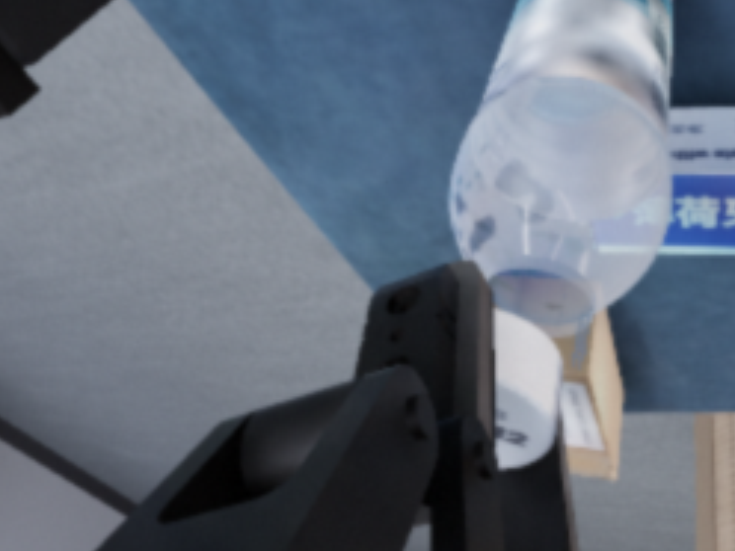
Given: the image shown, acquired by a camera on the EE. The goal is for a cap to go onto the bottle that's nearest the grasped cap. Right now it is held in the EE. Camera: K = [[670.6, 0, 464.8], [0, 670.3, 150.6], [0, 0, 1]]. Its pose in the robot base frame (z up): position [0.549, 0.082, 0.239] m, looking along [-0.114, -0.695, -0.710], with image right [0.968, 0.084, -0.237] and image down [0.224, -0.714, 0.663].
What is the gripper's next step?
Swing the cap's rear end 7 degrees farther from the camera, pivoting on its leading end. Move the cap 7.8 mm right and 7.6 mm farther from the camera. Then push it straight on.

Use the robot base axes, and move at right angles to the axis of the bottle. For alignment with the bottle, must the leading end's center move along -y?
Yes

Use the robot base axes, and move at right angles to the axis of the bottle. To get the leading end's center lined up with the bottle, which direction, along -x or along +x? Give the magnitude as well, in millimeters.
7.9 mm +x

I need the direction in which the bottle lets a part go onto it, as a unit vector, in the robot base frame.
[0.00, 0.00, -1.00]

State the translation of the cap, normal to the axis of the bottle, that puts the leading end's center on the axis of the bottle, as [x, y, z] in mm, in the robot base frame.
[7.9, -7.5, 0.0]
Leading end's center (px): [488, 354]
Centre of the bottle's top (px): [527, 351]
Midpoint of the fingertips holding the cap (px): [473, 369]
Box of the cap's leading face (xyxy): [415, 302, 563, 401]
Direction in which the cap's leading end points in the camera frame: [0.21, -0.57, 0.79]
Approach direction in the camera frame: [0.24, -0.66, 0.71]
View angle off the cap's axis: 53 degrees
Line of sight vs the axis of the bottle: 59 degrees
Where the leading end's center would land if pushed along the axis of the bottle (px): [495, 323]
